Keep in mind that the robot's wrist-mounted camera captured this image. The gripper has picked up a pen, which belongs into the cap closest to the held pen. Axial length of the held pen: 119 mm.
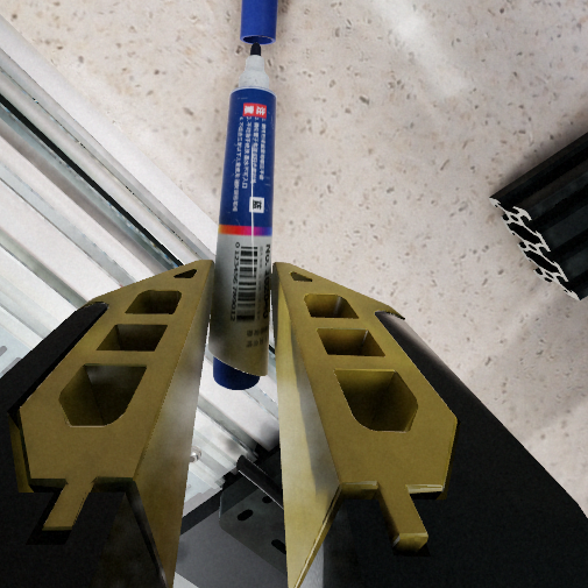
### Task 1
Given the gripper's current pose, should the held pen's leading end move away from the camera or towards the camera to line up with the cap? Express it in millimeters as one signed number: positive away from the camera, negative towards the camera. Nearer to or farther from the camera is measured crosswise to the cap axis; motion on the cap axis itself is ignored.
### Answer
6.4
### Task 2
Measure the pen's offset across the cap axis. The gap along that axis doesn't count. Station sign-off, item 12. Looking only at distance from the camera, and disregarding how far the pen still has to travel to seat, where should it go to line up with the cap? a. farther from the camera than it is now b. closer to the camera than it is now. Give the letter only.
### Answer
a
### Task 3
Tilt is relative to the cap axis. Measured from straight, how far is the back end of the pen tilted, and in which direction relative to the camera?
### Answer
23°, toward the camera
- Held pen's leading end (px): [256, 43]
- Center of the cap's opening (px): [257, 40]
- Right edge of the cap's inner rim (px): [272, 41]
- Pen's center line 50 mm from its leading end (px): [249, 162]
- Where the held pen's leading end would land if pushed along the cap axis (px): [256, 36]
